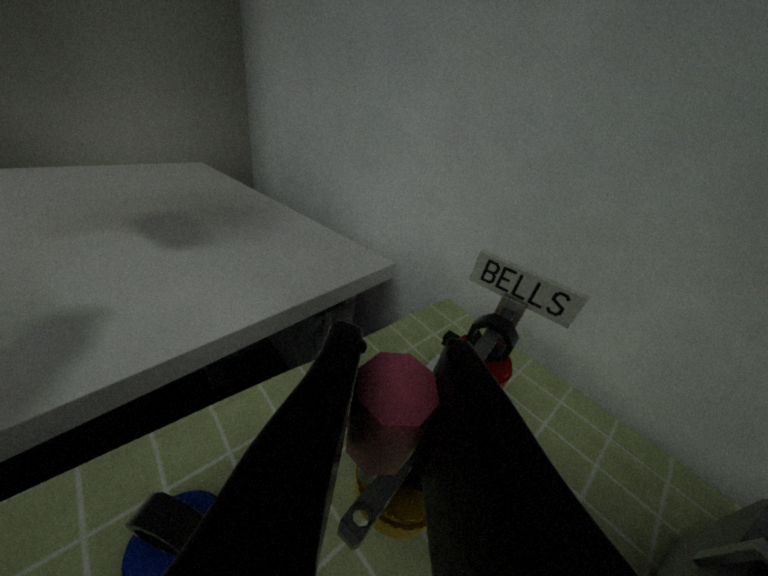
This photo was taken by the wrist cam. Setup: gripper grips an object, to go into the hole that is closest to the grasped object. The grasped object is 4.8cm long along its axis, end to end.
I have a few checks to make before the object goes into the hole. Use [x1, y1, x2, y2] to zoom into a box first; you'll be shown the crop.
[250, 380, 410, 540]
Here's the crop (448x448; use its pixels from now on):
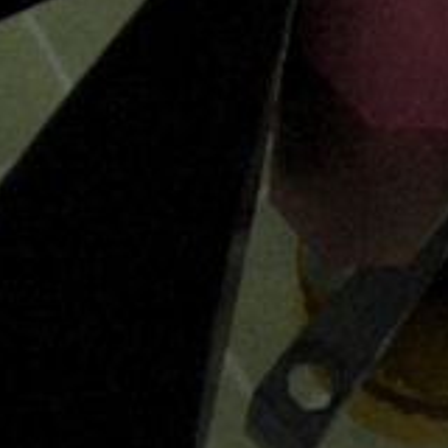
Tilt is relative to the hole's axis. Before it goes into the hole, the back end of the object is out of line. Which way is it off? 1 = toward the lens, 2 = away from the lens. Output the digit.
1
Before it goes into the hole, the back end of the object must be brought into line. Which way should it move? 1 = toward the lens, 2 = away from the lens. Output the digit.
2
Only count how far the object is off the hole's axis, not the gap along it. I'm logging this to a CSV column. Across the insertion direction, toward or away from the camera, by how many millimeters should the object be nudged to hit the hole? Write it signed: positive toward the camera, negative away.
-2
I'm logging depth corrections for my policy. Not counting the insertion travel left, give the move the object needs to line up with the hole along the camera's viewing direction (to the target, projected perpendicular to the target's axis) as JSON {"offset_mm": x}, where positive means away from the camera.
{"offset_mm": 2}
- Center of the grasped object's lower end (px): (321, 278)
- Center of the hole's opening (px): (313, 375)
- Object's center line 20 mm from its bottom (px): (351, 194)
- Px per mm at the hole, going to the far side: 9.6
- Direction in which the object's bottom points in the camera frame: [-0.17, 0.76, 0.63]
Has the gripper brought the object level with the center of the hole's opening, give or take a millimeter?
No
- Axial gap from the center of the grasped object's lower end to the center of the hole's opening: 29 mm
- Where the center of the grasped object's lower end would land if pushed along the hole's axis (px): (288, 385)
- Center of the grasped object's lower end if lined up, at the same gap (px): (350, 268)
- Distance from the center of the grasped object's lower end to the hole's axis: 3 mm
